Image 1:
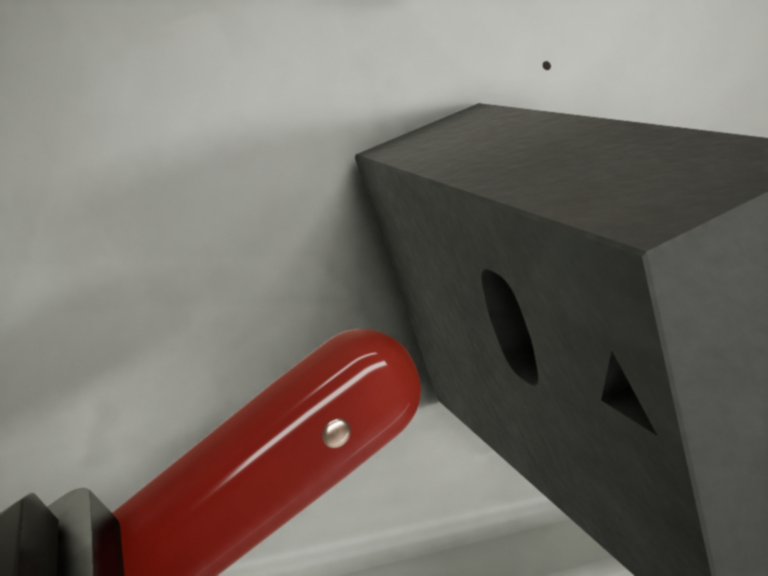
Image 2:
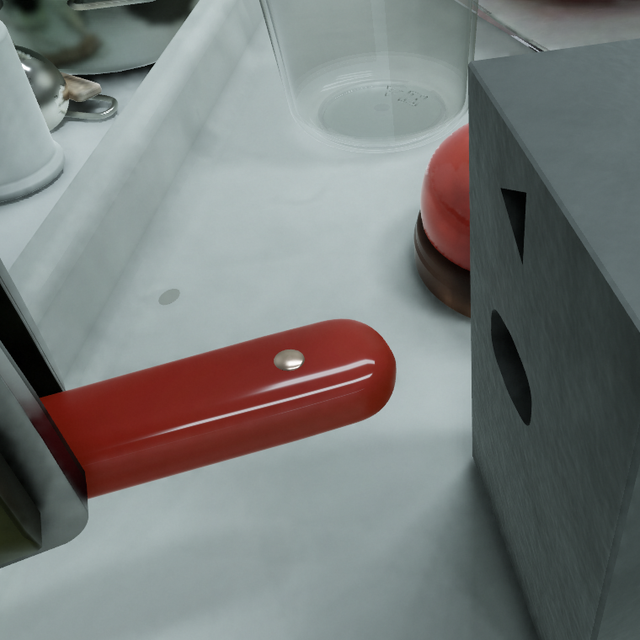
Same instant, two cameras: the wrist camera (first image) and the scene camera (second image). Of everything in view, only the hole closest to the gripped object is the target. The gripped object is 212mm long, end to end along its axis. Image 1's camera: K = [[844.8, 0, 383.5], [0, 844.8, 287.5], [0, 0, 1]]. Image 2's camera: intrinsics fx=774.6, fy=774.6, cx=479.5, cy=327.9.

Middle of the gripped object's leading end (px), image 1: [407, 353]
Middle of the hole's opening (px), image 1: [509, 327]
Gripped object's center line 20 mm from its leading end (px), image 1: [306, 433]
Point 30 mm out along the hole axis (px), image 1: [349, 407]
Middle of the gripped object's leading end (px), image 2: [391, 356]
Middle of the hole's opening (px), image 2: [510, 366]
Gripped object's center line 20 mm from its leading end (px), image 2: [271, 389]
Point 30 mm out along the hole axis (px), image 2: [332, 406]
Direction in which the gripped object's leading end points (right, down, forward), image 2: [0.89, -0.24, 0.39]
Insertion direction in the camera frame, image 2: [0.96, -0.20, 0.21]
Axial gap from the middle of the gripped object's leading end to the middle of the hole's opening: 18.9 mm
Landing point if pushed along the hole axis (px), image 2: [500, 333]
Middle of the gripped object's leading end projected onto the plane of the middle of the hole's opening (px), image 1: [509, 303]
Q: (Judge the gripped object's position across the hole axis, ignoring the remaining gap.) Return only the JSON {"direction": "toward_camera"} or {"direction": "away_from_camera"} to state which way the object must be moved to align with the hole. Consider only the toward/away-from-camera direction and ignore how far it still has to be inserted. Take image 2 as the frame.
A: {"direction": "toward_camera"}
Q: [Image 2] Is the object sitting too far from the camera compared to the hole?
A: Yes
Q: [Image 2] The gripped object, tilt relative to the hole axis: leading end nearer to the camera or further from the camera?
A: Further
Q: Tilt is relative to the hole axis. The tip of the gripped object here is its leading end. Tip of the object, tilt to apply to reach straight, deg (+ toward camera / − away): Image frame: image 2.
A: 11°
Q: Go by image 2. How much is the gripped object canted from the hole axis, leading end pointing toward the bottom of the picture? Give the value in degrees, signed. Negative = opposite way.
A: -3
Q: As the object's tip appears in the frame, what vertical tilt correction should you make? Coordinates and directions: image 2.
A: Tip tilted down
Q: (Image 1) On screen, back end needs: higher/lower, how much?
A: Higher, 12°
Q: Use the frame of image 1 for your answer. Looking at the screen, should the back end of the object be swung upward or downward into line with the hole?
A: upward
